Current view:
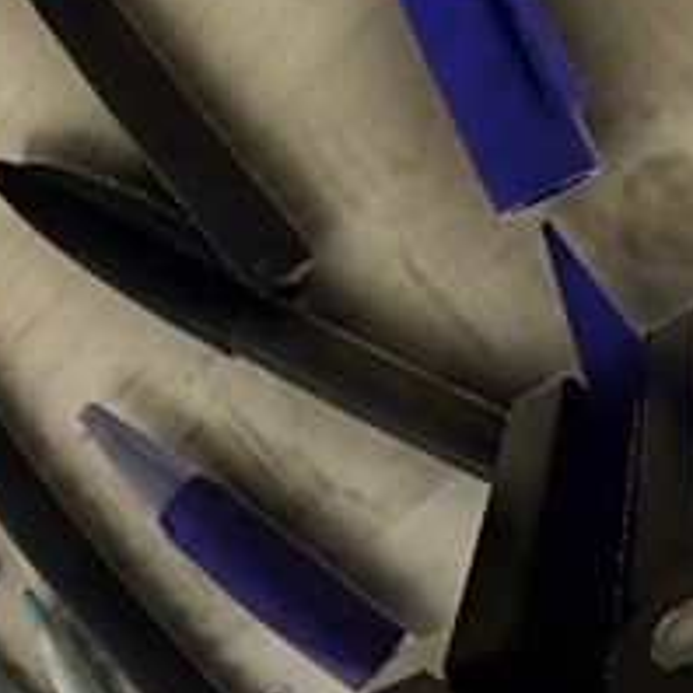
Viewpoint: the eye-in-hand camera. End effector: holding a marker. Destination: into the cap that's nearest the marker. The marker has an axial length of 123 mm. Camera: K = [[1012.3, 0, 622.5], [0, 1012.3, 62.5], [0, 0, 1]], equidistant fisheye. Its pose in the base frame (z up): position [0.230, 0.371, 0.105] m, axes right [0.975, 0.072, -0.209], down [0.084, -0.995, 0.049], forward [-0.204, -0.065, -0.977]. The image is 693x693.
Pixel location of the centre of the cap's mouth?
(550, 193)
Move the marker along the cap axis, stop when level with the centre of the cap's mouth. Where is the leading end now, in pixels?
(534, 202)
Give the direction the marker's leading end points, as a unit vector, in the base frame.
[-0.58, 0.76, -0.28]
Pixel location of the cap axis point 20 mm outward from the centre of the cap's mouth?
(640, 373)
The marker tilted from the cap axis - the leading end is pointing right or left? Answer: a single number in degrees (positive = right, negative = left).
-1
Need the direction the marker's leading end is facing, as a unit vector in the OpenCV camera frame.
[-0.46, -0.82, 0.35]
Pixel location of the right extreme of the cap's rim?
(592, 172)
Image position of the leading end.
(544, 222)
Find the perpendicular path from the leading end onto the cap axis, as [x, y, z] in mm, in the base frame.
[1.8, 1.3, 0.9]
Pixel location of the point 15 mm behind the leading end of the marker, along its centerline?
(612, 355)
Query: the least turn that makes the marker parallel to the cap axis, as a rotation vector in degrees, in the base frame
[9, 6, -4]
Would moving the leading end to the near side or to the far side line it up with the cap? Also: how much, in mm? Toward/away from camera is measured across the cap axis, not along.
Can't tell exactly from this view: somewhere between 19.0 mm to the near side and 2.0 mm to the far side. A closer look or another angle would help.
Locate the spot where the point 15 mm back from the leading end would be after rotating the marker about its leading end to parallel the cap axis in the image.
(611, 355)
